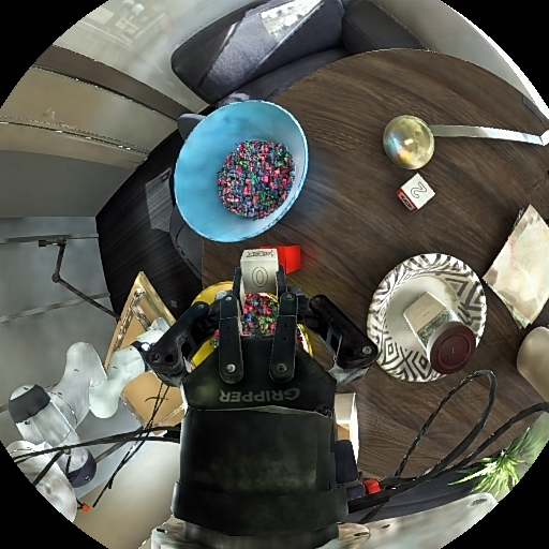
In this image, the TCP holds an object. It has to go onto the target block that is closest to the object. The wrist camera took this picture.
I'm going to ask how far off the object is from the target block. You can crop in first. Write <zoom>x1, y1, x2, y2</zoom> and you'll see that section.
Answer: <zoom>200, 220, 310, 330</zoom>
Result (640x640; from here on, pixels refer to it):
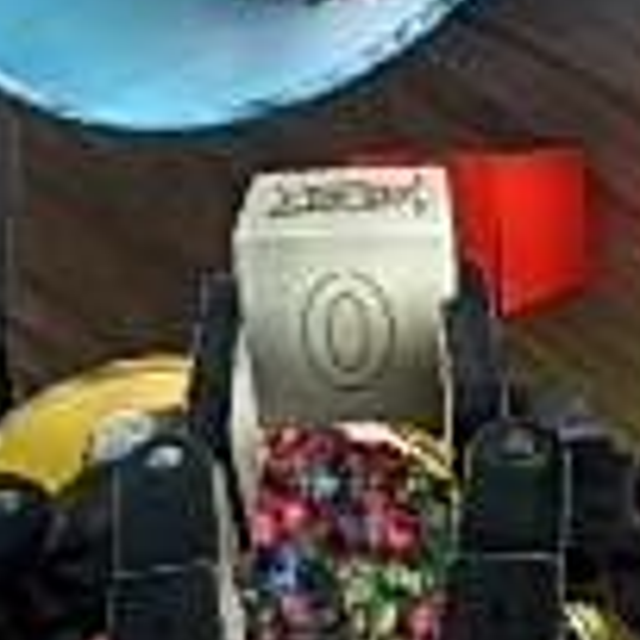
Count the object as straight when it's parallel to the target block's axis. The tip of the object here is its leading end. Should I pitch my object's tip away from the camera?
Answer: No.
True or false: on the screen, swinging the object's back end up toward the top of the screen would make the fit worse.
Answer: False
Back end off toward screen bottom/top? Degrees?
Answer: Toward screen bottom, 20°
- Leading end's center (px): x=353, y=257
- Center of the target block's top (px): x=421, y=234
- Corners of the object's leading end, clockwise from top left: x=252, y=172, x=444, y=163, x=450, y=338, x=268, y=346
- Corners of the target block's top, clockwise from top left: x=343, y=155, x=496, y=150, x=501, y=316, x=349, y=314
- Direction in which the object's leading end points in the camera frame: [-0.03, -0.39, 0.92]
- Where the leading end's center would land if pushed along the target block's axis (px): x=413, y=244
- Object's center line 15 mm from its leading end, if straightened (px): x=311, y=266
